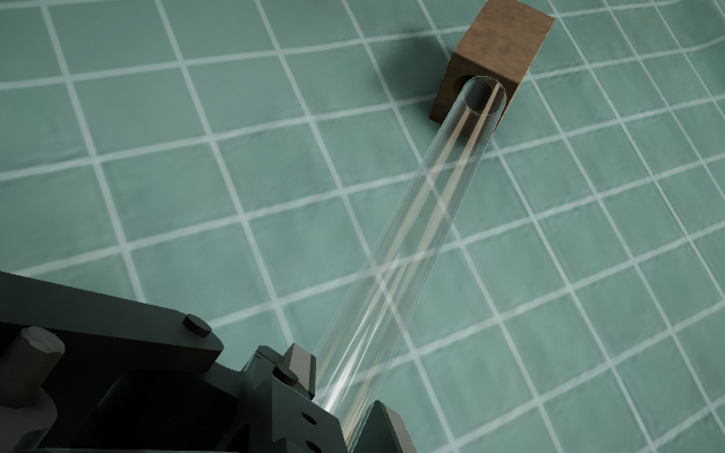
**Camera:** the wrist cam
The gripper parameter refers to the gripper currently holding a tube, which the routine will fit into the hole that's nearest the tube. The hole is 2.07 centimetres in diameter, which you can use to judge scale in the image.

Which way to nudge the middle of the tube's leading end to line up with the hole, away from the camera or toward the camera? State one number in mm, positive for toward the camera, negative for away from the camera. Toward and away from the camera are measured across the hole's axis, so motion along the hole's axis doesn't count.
-15.4

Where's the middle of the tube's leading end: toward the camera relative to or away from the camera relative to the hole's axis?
Toward

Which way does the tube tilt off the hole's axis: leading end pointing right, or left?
Left

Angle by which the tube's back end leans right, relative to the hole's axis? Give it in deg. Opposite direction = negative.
2

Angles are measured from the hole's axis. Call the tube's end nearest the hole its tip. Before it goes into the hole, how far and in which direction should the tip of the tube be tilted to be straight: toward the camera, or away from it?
13° toward the camera

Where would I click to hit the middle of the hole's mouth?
(472, 93)

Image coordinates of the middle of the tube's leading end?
(484, 96)

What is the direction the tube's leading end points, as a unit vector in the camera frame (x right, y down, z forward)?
[0.37, -0.61, 0.70]

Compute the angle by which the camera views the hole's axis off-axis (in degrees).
43°

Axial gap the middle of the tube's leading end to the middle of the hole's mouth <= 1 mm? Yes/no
No

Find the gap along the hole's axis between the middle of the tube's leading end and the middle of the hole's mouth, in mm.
14.4 mm

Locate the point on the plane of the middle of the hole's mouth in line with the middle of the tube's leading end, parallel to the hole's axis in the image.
(495, 76)
